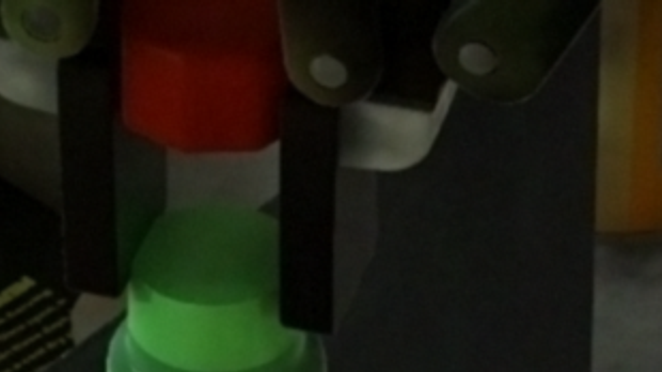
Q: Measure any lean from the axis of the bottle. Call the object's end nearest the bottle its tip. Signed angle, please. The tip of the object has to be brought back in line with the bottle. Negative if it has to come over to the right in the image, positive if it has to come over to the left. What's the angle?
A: -2°
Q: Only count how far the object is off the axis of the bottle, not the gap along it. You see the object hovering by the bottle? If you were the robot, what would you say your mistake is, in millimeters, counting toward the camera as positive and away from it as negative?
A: +2.9 mm
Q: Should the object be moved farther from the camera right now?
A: Yes
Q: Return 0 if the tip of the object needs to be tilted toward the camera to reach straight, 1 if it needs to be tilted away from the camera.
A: 1
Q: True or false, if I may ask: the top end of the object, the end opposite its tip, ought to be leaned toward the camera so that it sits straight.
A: True
